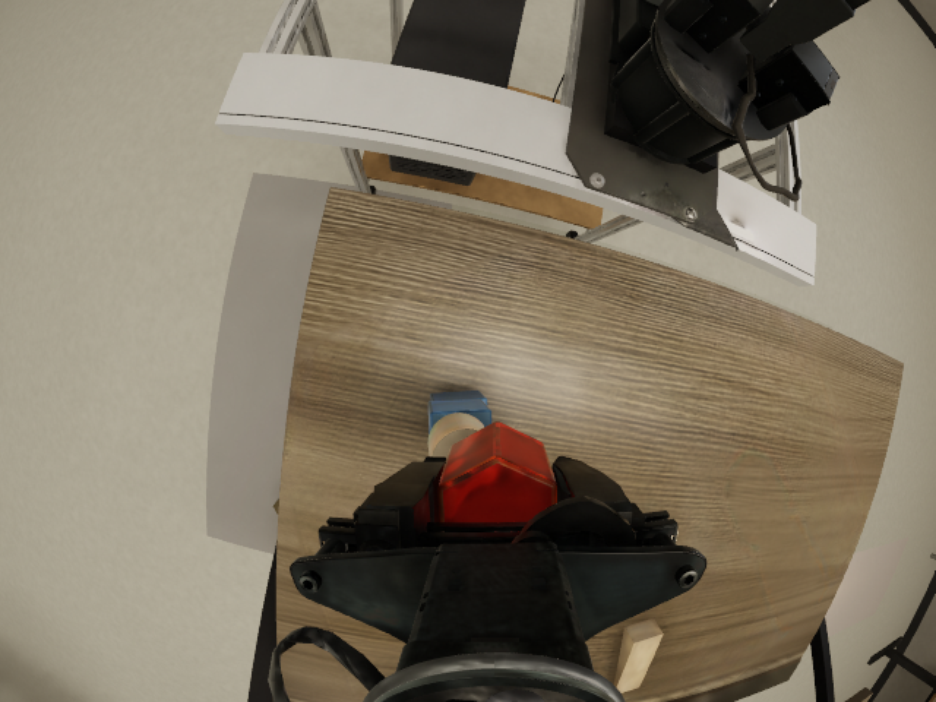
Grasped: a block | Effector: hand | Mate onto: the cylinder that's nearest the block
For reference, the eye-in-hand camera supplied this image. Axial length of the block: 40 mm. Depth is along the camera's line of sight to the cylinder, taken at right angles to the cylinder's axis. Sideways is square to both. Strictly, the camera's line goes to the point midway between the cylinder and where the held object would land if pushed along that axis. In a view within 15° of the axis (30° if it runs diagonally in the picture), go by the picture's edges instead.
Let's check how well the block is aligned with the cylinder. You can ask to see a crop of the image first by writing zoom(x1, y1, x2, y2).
zoom(410, 380, 600, 570)
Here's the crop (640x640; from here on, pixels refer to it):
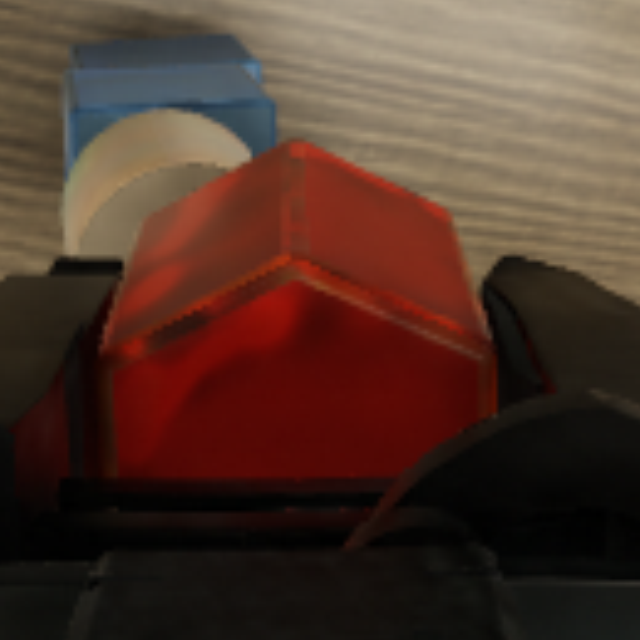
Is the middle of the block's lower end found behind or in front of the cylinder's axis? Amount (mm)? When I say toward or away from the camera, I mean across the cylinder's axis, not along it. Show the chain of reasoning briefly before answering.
Leading end at x=295, y=294, cylinder at x=190, y=276
Gap along the axis ≈ 4.3 mm
Pushed straight on, it lands at x=288, y=283
Its miss has a component of 49.0 px away from the viewer
Scale that way ≈ 7.62 px/mm
Offset = 49.0 / 7.62 = 6.4 mm
So: behind, 6.4 mm
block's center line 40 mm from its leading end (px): x=295, y=455
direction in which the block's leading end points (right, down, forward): [0.06, -0.12, 0.99]
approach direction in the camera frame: [-0.13, -0.07, 0.99]
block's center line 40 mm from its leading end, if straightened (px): x=378, y=433
